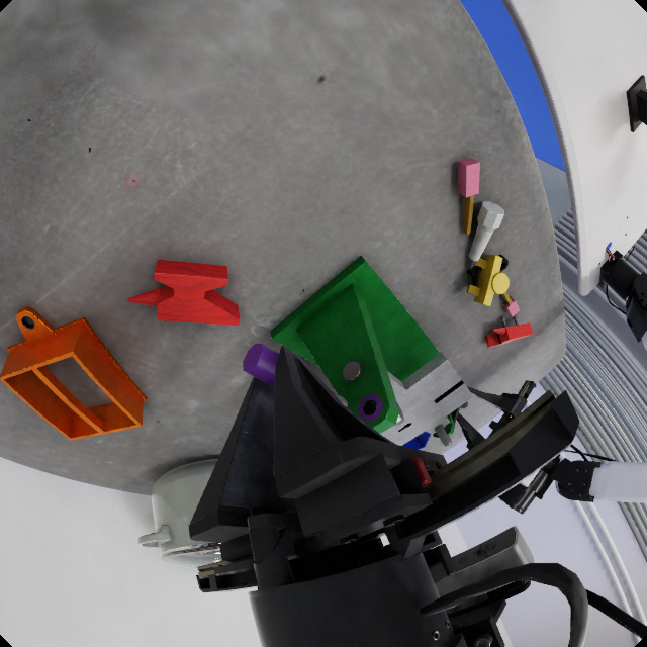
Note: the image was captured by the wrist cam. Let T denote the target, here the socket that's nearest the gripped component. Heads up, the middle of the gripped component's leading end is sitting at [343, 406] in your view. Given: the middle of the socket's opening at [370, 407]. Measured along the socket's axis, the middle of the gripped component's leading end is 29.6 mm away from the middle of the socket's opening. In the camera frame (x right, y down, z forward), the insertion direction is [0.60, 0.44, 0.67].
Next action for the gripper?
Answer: Swing the gripped component's back end 2.1° toward the bottom of the picture and 8.5° to the near side, pivoting on its leading end. Move the gripped component 5.5 mm toward the top of the picture and 2.7 mm to the far side. Then push it straight in.
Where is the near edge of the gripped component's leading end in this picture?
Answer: [347, 407]
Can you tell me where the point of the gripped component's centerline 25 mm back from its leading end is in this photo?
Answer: [312, 389]
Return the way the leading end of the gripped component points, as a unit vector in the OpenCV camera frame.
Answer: [0.68, 0.49, 0.55]
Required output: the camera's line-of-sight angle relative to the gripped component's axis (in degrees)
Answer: 45.4
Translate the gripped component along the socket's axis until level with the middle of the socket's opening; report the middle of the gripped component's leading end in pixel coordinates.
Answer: [369, 417]
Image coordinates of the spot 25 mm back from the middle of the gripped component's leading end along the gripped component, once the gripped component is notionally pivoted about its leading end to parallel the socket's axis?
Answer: [316, 393]
